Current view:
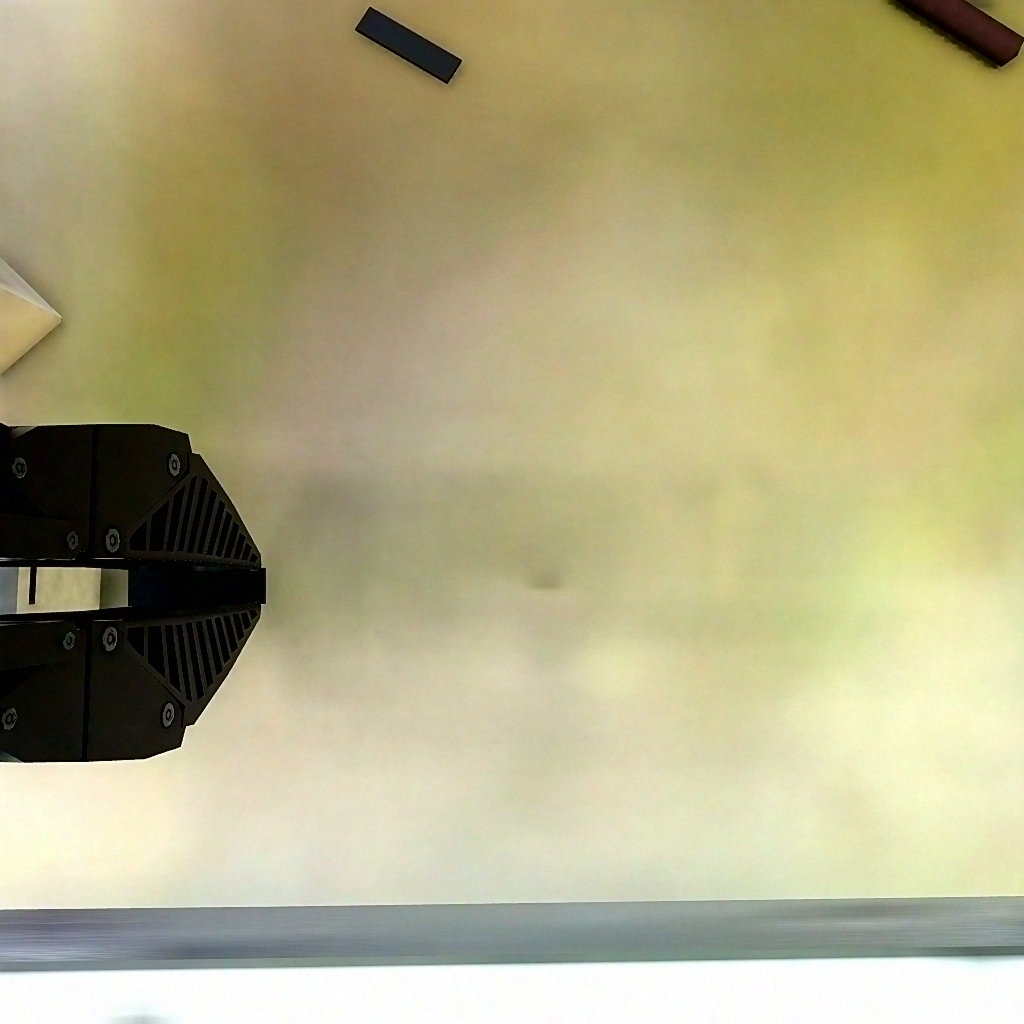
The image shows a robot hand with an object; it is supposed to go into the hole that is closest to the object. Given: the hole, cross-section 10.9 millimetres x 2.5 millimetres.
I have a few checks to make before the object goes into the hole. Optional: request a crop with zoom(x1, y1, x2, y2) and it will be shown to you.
zoom(0, 370, 360, 730)
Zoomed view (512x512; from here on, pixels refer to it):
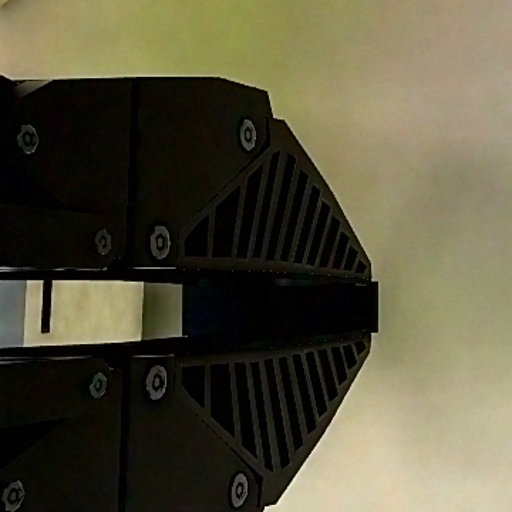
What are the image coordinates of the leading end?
(183, 310)
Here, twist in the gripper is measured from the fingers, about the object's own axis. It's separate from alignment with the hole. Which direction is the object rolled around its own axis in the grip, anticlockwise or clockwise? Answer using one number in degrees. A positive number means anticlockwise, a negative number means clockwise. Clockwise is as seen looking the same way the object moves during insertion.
2
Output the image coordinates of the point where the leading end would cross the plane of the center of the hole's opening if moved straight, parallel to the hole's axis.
(34, 310)
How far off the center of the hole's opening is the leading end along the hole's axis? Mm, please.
28.5 mm
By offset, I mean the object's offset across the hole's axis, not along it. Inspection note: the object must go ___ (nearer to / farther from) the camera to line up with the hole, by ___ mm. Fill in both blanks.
Farther from, 3.8 mm
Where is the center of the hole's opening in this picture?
(46, 301)
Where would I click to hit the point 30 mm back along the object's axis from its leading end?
(336, 307)
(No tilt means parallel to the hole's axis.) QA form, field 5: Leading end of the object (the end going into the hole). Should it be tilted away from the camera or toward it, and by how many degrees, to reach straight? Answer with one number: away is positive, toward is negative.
-3°
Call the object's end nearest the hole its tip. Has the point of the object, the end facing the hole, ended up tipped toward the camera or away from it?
Away from it
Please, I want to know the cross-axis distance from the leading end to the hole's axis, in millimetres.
4.2 mm
